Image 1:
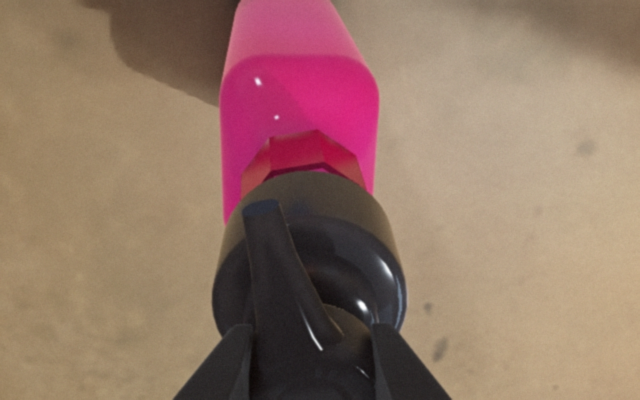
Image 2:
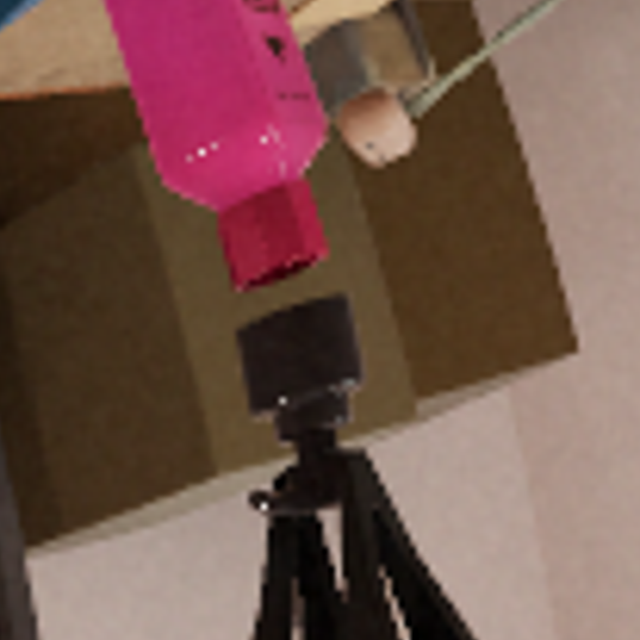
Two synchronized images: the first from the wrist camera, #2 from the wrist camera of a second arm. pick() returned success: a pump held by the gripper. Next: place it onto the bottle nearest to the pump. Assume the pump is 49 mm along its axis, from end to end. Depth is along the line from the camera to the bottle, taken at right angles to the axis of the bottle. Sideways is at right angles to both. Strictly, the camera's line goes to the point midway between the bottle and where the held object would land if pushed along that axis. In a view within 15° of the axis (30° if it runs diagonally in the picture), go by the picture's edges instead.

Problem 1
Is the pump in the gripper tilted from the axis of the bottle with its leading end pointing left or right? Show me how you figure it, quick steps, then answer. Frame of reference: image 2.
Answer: Leading end at (292, 315)
30 mm back along its center line: (314, 432)
If it were straight, that would be at (320, 430)
The difference has a component of 6.6 px left
At about 3.52 px/mm, that's 6.6 / 3.52 = 1.9 mm
Its tail end leans asin(1.9 / 30) = 4° that way, so its leading end points right
Final answer: Right
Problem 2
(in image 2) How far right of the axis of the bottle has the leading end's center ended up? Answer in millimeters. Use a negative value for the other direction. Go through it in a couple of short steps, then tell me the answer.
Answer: Leading end at (292, 315), bottle at (281, 272)
Gap along the axis ≈ 11.3 mm
Pushed straight on, it lands at (280, 273)
Its miss has a component of 1.2 px left
Scale that way ≈ 3.47 px/mm
Offset = 1.2 / 3.47 = 0.3 mm
Final answer: -0.3
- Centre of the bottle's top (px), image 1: (307, 223)
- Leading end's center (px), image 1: (308, 250)
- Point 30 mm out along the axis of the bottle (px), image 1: (317, 300)
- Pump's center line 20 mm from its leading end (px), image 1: (310, 302)
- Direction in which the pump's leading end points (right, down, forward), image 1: [-0.03, -0.40, 0.92]
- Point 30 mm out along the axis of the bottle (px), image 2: (311, 386)
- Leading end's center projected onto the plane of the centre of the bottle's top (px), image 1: (305, 224)
